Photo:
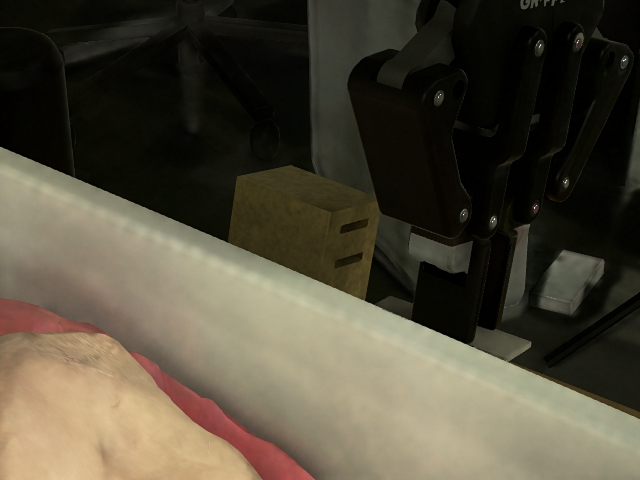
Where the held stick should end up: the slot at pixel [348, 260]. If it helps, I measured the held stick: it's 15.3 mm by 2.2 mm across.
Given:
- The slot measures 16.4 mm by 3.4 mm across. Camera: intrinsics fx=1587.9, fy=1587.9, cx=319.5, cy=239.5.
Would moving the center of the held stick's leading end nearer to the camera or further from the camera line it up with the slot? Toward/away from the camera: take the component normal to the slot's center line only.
further

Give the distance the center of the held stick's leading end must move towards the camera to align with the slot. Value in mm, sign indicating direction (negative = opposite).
-4.6

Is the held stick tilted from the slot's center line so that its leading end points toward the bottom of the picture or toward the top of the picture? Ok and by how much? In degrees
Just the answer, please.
down, 2°

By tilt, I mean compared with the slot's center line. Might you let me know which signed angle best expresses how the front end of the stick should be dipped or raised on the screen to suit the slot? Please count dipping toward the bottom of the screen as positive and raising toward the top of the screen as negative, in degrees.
-2°

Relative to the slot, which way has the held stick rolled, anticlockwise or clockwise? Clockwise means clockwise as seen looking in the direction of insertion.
anticlockwise

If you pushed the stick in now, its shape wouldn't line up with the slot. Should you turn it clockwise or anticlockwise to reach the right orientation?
Turn it clockwise.

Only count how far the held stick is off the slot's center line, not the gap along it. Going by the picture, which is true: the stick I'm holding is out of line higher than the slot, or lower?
lower

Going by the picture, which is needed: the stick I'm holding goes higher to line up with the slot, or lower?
higher

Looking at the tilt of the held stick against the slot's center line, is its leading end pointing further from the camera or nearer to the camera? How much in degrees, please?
further, 1°

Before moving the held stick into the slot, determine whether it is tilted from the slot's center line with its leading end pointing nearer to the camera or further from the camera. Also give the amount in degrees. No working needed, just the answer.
further, 1°
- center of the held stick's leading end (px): (379, 302)
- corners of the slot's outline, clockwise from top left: (335, 260), (363, 251), (361, 260), (333, 269)
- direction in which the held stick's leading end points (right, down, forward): [-0.79, -0.27, 0.56]
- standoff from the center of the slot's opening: 21.0 mm
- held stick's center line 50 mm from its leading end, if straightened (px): (502, 353)
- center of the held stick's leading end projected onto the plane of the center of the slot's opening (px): (332, 282)
